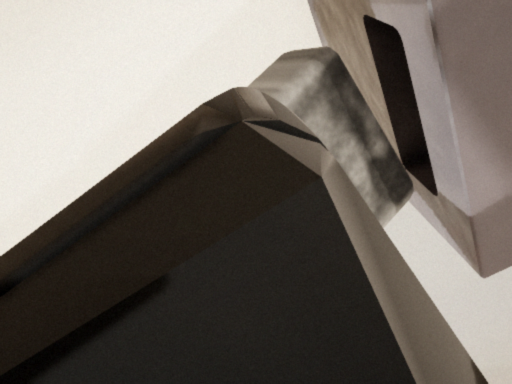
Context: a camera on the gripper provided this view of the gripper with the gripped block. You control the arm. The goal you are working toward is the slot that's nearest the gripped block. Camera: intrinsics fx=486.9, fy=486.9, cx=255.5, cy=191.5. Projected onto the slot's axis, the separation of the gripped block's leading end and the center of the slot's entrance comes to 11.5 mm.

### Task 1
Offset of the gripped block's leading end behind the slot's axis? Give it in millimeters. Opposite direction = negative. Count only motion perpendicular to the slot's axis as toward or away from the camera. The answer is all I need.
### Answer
-0.4
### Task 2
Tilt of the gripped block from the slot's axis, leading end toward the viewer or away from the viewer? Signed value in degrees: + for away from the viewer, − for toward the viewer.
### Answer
+15
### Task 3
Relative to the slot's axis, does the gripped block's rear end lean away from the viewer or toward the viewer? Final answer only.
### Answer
toward
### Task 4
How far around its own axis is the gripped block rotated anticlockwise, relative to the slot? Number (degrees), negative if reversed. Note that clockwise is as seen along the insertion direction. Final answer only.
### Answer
+6
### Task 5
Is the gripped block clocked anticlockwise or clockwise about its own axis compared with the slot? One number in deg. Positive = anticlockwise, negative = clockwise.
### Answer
+6
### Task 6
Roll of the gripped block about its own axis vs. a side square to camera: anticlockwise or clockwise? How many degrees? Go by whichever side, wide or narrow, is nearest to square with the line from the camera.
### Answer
clockwise, 30 degrees
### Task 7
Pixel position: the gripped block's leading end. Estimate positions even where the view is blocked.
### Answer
(356, 119)
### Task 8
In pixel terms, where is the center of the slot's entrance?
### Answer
(401, 109)
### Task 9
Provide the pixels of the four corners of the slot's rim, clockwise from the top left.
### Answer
(360, 12), (399, 29), (439, 200), (402, 165)
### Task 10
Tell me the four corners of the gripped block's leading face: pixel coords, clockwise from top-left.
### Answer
(290, 47), (336, 41), (421, 188), (371, 176)
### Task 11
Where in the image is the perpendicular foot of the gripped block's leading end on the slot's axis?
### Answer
(360, 128)
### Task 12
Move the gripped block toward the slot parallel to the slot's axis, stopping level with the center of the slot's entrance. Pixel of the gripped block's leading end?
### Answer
(397, 99)
